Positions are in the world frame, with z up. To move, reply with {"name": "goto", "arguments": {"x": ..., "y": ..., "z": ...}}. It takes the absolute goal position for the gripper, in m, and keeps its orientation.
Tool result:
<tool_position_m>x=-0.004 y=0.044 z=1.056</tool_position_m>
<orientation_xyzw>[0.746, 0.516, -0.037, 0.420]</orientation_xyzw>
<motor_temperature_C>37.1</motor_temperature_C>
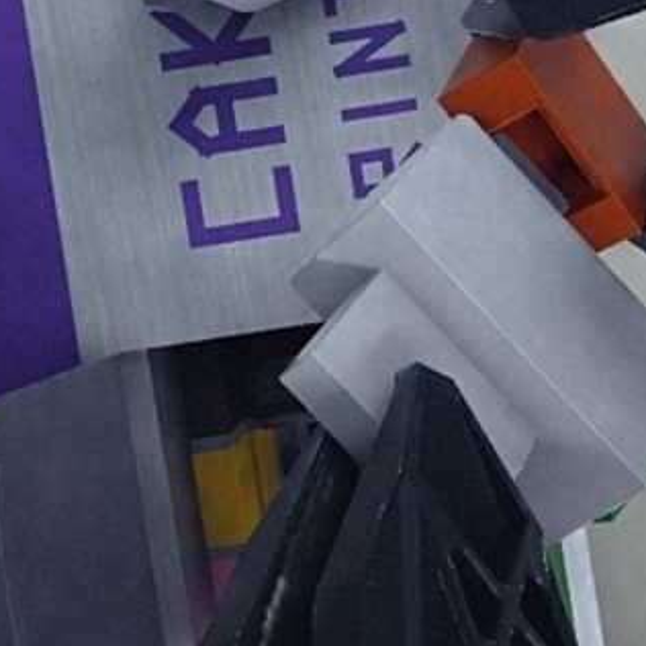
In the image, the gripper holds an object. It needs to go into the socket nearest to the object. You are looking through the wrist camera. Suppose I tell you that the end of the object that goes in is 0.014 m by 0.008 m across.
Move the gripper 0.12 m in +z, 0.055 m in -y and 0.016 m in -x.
{"name": "goto", "arguments": {"x": -0.020, "y": -0.011, "z": 1.176}}
